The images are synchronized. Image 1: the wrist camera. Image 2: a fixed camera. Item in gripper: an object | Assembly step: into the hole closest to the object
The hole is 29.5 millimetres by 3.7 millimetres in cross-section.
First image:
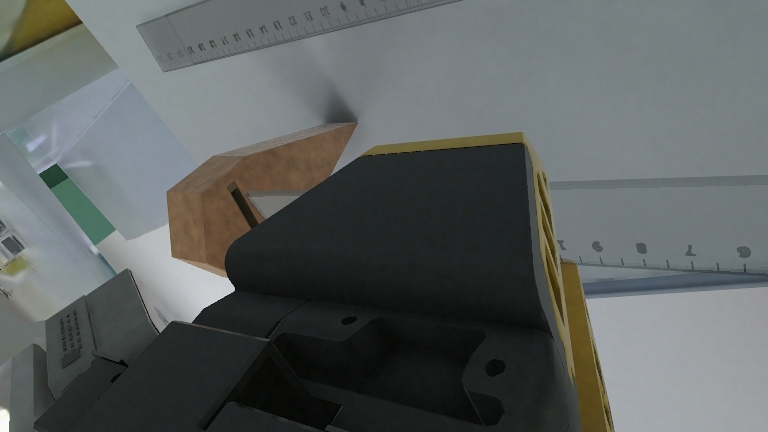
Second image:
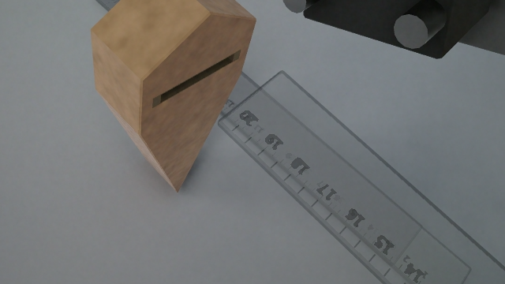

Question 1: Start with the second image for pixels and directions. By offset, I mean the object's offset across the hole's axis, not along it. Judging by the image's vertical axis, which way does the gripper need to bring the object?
Down
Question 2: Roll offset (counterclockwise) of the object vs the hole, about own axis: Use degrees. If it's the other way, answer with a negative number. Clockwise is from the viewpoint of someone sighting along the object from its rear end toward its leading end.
8
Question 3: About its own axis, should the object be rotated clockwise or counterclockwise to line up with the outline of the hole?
clockwise
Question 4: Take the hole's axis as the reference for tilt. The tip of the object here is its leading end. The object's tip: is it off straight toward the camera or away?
Toward, by 4°.
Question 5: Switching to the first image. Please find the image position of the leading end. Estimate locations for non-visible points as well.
[267, 220]
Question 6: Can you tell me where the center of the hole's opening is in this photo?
[251, 221]
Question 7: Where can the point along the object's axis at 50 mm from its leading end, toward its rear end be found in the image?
[375, 222]
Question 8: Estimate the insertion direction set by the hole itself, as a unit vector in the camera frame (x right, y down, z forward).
[-0.79, -0.07, 0.62]
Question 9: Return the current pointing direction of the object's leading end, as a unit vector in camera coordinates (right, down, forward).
[-0.79, -0.01, 0.61]
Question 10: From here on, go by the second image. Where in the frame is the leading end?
[250, 95]
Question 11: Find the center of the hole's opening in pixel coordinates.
[199, 77]
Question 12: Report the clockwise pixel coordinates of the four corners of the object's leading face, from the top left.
[216, 121], [282, 69], [280, 72], [216, 124]
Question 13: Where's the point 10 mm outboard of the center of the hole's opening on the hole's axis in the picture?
[221, 98]
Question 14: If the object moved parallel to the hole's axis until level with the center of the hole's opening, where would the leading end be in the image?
[213, 61]
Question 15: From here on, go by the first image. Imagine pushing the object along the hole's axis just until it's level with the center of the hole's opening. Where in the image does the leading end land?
[238, 217]
